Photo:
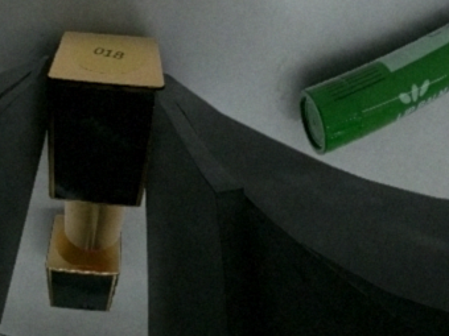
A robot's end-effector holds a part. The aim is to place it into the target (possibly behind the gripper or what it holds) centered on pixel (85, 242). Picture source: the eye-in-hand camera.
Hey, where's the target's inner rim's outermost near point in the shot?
(83, 267)

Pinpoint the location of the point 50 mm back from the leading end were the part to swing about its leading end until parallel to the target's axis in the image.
(102, 125)

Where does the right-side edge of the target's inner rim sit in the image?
(115, 244)

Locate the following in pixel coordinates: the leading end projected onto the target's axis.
(85, 236)

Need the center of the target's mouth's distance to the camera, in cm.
13.2 cm

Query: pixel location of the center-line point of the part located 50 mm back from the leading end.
(103, 120)

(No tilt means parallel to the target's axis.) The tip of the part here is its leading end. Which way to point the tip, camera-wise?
Away from the camera.

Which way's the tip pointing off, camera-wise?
Toward the camera.

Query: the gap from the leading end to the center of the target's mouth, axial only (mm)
4.5 mm

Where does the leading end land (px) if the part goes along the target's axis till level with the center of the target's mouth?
(91, 244)

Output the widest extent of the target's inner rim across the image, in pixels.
59 px

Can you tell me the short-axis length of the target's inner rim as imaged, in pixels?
46 px

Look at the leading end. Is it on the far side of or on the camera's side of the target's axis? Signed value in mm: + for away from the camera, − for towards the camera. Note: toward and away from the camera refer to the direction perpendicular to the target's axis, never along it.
-0.4

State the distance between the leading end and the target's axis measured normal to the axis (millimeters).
2.0 mm
